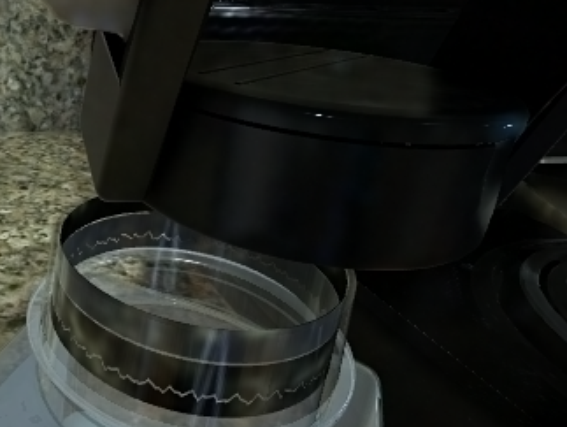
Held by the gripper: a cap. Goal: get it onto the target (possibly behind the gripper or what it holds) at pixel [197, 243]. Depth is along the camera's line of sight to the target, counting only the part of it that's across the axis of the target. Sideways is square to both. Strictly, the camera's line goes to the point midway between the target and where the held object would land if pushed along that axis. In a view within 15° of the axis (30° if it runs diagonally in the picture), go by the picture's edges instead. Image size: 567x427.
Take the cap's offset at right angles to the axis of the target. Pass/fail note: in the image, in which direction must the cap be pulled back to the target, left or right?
Left
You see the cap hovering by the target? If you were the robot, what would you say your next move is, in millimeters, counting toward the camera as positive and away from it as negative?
+7.6 mm
